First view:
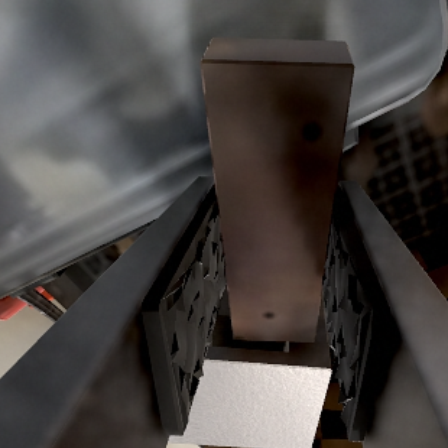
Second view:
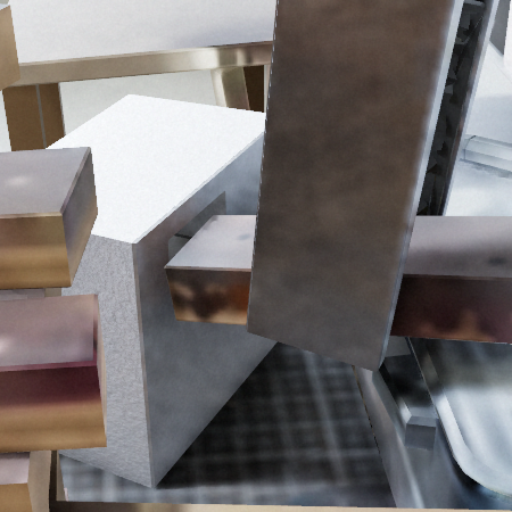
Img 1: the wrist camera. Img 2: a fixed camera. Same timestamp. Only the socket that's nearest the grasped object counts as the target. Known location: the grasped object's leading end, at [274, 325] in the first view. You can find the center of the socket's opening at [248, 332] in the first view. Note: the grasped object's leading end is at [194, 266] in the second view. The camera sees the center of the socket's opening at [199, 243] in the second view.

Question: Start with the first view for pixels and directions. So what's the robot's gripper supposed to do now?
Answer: Swing the grasped object's tail end 4° to the right and 9° away from the viewer, pivoting on its leading end. Shift the grasped object 7 mm to the left and 1 mm toward the viewer. Then slide it straight in.
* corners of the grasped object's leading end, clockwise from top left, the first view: [237, 308], [313, 310], [314, 343], [233, 340]
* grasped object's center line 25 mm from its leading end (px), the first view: [275, 258]
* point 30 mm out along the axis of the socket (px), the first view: [253, 239]
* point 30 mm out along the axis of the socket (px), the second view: [341, 275]
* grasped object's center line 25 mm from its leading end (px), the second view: [316, 271]
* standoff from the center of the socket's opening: 3 mm
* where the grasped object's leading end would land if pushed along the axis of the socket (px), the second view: [181, 263]
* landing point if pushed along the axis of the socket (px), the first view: [273, 332]
